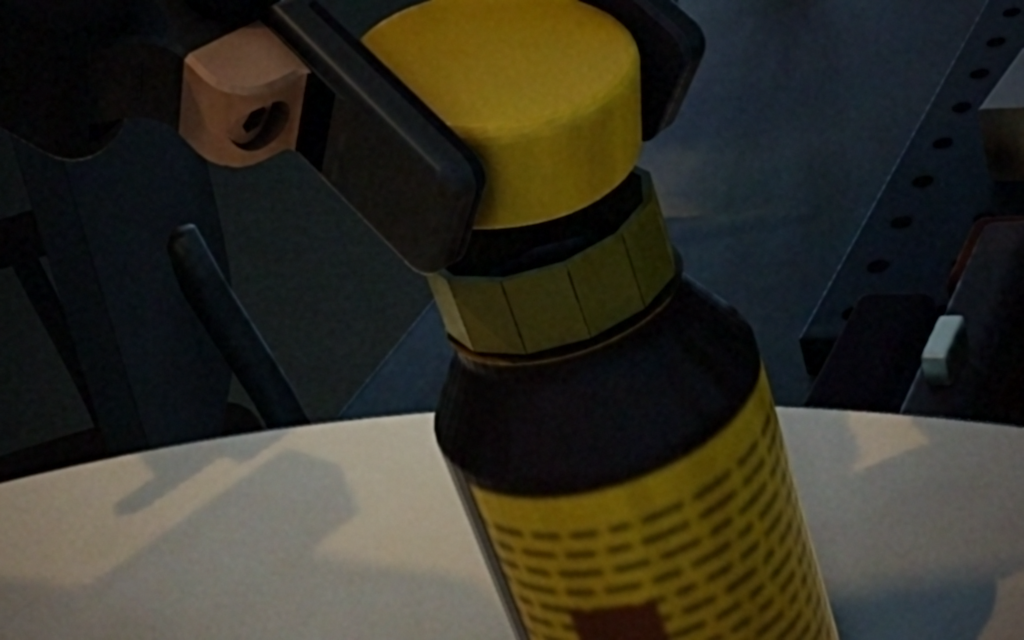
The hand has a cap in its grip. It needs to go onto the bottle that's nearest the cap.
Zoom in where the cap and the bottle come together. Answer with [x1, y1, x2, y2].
[280, 0, 720, 440]
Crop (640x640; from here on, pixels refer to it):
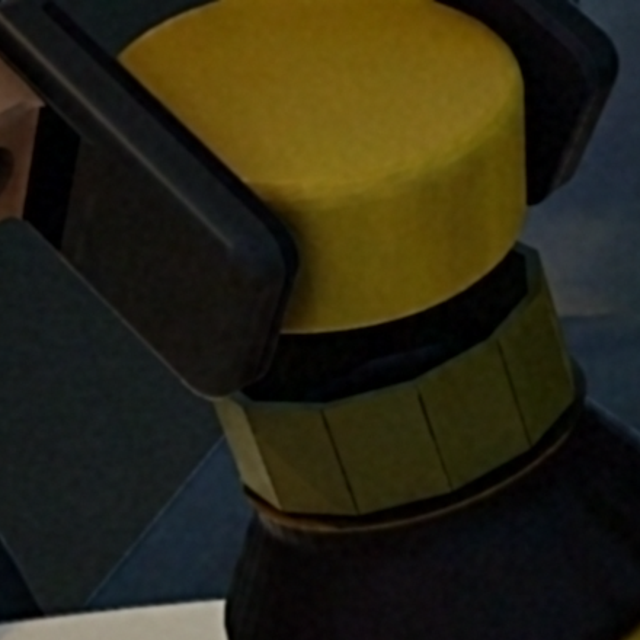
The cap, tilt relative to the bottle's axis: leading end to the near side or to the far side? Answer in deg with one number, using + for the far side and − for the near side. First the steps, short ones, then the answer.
If it were straight, the cap would be seen about 68° from end-on
It's seen about 58° from end-on
Its rear end leans 68 - 58 = 10° to the near side, so its leading end points to the far side
Answer: 10
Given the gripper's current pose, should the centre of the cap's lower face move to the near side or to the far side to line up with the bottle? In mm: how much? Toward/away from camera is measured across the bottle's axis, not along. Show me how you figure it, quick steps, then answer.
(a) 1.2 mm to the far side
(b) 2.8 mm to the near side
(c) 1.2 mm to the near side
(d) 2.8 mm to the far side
Leading end at [317, 222], bottle at [372, 314]
Gap along the axis ≈ 10.3 mm
Pushed straight on, it lands at [347, 310]
Its miss has a component of 11.2 px to the far side
Scale that way ≈ 4.07 px/mm
Offset = 11.2 / 4.07 = 2.8 mm
Answer: b
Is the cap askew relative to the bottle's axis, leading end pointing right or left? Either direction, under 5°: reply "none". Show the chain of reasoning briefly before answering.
Leading end at [317, 222]
10 mm back along its center line: [309, 135]
If it were straight, that would be at [286, 132]
The difference has a component of 20.6 px right
At about 10.19 px/mm, that's 20.6 / 10.19 = 2.0 mm
Its rear end leans asin(2.0 / 10) = 12° that way, so its leading end points left
Answer: left
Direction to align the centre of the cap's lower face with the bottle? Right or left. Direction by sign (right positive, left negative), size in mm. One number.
2.2
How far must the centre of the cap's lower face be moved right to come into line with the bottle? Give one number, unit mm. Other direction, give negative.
2.2
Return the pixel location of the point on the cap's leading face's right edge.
[520, 189]
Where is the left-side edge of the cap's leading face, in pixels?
[111, 254]
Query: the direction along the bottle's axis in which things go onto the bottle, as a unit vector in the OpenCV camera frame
[0.30, 0.83, 0.46]
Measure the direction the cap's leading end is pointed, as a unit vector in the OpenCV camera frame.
[0.07, 0.78, 0.62]
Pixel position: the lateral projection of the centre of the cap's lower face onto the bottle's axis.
[341, 224]
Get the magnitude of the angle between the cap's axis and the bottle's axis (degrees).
16°
